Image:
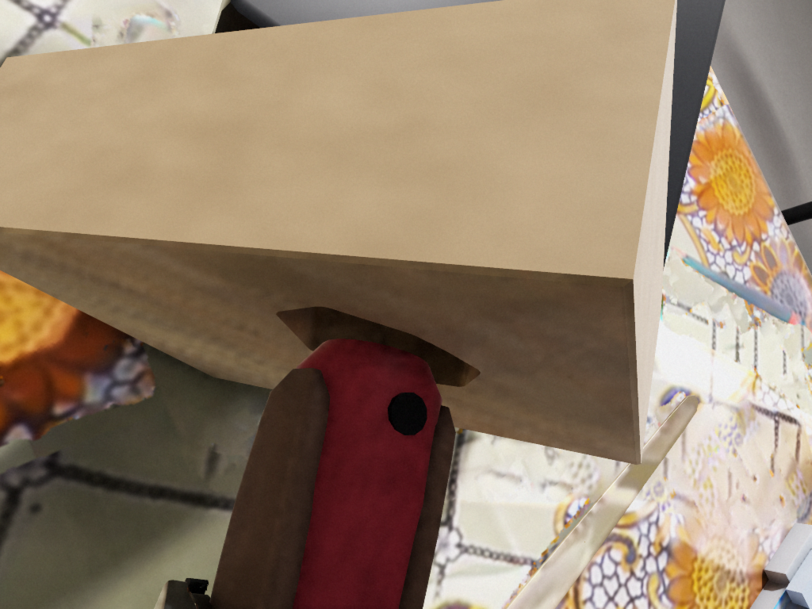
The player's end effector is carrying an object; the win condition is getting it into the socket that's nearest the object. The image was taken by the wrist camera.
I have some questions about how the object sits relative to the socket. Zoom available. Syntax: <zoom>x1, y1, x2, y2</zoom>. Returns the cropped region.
<zoom>160, 189, 580, 609</zoom>
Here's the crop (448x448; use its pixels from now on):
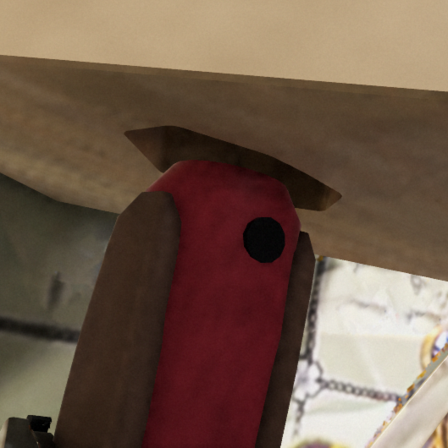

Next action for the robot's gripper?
Swing the object's back end 4° left, pivoting on its leading end. Move the object 4.3 mm to the far side. Then slide it straight in.
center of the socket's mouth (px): [230, 173]
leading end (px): [231, 173]
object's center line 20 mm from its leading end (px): [201, 306]
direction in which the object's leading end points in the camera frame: [0.20, -0.92, 0.33]
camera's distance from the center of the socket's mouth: 10.1 cm
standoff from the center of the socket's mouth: 1.2 mm
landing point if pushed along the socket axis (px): [233, 166]
